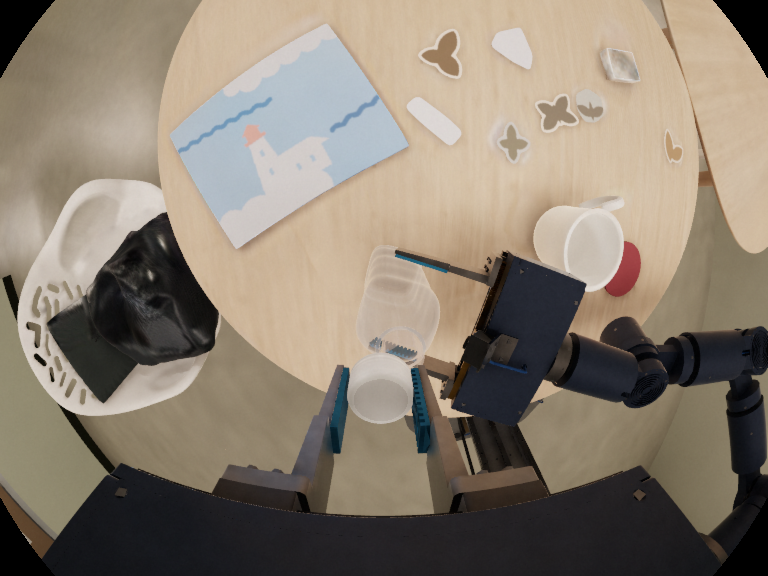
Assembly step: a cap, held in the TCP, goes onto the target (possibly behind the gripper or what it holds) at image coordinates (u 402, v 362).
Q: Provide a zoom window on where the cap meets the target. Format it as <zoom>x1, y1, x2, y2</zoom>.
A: <zoom>300, 270, 470, 440</zoom>
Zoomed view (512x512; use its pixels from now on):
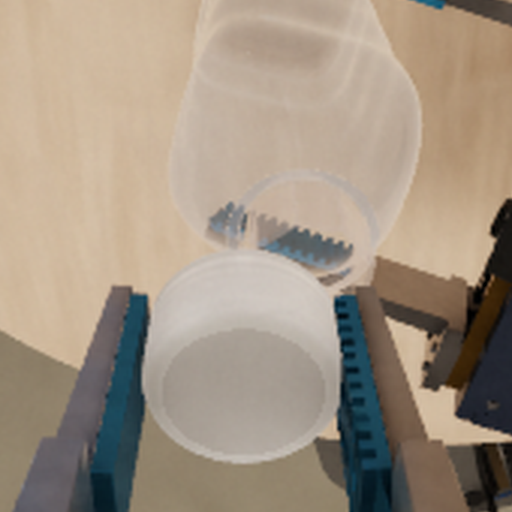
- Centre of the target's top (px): (308, 278)
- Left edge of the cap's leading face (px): (155, 324)
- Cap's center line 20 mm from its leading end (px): (243, 388)
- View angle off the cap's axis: 33.5°
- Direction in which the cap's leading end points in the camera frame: [-0.01, -0.29, 0.96]
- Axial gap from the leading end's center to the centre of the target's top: 21.3 mm
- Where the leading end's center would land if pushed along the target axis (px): (244, 259)
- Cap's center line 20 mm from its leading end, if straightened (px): (242, 392)
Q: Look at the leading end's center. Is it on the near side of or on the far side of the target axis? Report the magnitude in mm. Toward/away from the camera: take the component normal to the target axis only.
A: Near side, 5.3 mm
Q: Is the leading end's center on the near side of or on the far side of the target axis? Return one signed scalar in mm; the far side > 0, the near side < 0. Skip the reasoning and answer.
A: -5.3
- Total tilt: 2.2°
